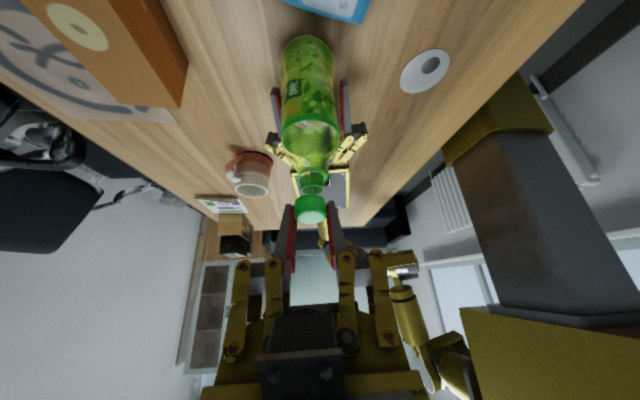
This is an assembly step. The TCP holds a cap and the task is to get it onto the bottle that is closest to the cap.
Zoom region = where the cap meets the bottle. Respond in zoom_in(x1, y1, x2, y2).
zoom_in(250, 150, 350, 250)
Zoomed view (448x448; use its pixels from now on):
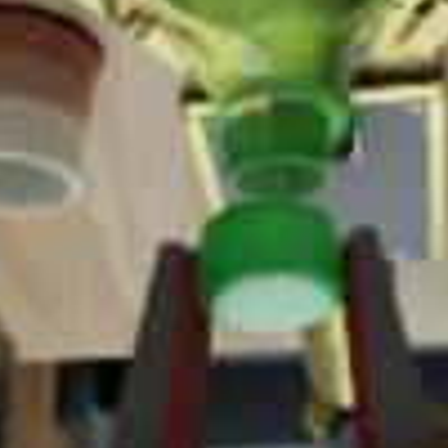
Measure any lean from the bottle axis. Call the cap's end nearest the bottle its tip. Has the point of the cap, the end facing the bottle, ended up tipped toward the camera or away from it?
Away from it
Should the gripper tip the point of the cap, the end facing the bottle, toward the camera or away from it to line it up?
Toward the camera
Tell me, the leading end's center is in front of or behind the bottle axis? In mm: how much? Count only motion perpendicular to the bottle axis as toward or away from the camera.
Unclear from this view: probably between 7 mm in front and 3 mm behind. I'd look again from closer, or from another side.
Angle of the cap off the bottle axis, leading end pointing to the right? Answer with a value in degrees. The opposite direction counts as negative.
0
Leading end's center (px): (268, 232)
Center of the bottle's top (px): (280, 180)
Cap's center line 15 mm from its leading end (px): (271, 296)
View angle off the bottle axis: 65°
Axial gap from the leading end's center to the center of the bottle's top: 13 mm
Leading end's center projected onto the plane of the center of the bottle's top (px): (266, 175)
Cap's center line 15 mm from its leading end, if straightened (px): (271, 301)
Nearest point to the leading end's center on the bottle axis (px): (283, 237)
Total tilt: 9°
